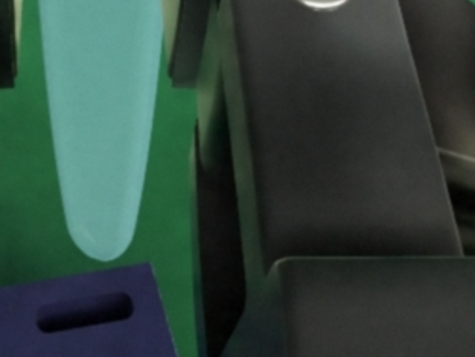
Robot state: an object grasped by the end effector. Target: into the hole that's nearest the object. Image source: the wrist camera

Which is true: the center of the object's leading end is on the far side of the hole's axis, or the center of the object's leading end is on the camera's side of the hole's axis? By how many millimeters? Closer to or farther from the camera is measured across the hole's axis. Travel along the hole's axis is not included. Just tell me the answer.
Far side, 0.2 mm
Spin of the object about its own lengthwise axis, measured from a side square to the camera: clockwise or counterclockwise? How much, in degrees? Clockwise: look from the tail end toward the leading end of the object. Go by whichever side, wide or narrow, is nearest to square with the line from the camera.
Clockwise, 26°
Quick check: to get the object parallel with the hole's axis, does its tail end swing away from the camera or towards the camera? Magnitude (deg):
Towards, 11°
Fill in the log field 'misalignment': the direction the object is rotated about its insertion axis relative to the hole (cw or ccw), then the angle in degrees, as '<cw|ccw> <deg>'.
cw 37
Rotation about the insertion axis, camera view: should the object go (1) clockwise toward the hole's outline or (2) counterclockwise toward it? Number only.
2
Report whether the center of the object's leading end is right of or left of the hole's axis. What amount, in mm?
Right, 2.3 mm
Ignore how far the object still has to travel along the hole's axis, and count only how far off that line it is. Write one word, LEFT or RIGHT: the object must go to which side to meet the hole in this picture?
LEFT
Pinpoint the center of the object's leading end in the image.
[99, 256]
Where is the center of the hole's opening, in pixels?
[84, 312]
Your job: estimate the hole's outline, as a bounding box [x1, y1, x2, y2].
[35, 292, 133, 332]
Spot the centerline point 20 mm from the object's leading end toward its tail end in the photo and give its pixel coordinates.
[100, 140]
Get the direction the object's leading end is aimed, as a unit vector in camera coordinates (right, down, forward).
[-0.04, 0.84, 0.55]
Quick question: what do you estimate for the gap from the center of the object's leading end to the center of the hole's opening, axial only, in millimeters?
13.5 mm
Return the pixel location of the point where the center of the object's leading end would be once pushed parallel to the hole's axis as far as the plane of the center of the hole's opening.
[100, 310]
